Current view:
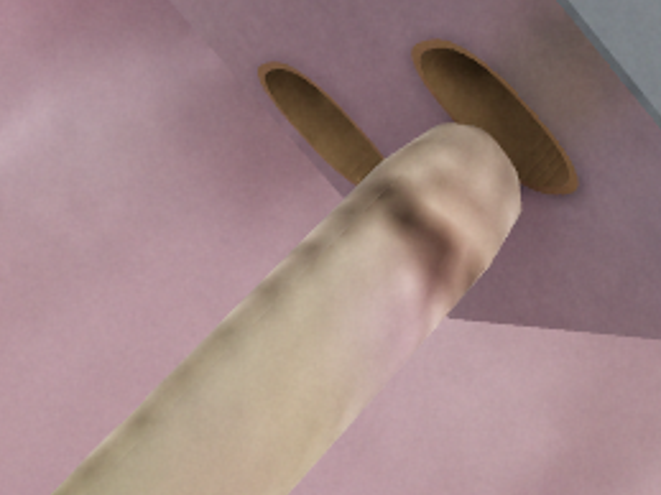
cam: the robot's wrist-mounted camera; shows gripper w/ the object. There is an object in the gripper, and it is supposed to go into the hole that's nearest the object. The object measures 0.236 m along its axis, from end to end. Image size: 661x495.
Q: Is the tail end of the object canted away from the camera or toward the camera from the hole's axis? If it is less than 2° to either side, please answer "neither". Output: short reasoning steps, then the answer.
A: If it were straight, the object would be seen about 68° from end-on
It's seen about 54° from end-on
Its tail end leans 68 - 54 = 14° toward the camera, so its leading end points away from the camera
Answer: Toward
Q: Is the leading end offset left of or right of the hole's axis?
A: Right
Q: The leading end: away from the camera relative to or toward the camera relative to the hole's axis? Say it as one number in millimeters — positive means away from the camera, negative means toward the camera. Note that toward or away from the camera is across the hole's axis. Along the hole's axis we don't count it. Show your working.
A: Leading end at (487, 159), hole at (494, 118)
Gap along the axis ≈ 2.4 mm
Pushed straight in, it lands at (501, 142)
Its miss has a component of 12.7 px away from the camera
Scale that way ≈ 3.82 px/mm
Offset = 12.7 / 3.82 = 3.3 mm
Answer: +3.3
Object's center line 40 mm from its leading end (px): (238, 424)
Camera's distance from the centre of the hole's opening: 21.0 cm
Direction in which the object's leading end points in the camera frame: [0.56, -0.57, 0.61]
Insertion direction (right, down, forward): [0.62, -0.68, 0.39]
